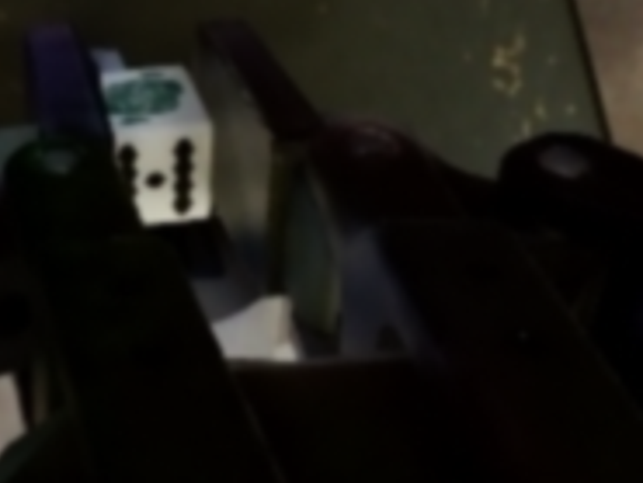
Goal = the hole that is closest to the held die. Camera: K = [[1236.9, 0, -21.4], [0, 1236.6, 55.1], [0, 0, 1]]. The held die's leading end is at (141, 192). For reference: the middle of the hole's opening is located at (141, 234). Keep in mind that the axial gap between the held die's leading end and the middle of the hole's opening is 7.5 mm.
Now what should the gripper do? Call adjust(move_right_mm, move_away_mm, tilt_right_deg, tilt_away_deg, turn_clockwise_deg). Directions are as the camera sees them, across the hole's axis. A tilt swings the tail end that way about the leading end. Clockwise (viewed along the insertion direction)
adjust(0.3, -0.1, 1, 1, 4)

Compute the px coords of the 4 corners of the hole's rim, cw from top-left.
(76, 201), (189, 196), (213, 270), (90, 276)

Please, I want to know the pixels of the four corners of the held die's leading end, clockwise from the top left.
(76, 164), (182, 153), (212, 221), (97, 233)

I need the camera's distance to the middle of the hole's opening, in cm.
18.2 cm

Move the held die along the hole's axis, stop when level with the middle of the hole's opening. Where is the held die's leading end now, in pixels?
(139, 234)
